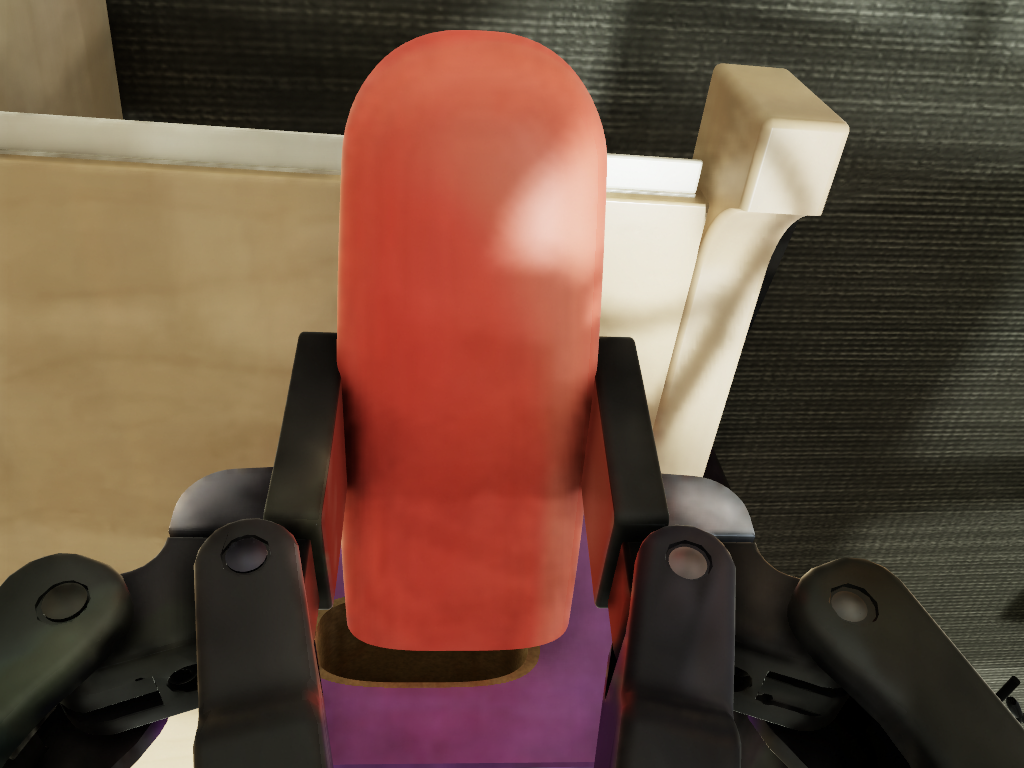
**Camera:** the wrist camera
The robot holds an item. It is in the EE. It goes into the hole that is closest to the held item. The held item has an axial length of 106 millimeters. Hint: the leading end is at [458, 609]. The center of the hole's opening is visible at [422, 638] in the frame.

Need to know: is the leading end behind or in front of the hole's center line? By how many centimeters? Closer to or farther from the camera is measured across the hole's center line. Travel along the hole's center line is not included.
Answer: In front, 0.5 cm
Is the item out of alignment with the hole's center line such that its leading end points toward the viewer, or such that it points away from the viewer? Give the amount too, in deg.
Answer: Away, 1°
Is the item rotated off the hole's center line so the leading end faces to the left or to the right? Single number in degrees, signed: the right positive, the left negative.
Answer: 1
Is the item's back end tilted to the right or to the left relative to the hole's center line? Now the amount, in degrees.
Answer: Left, 1°
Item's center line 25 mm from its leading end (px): [462, 516]
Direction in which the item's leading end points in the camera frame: [-0.06, 0.80, 0.60]
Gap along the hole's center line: 1.6 cm
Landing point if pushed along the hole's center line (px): [455, 660]
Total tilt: 1°
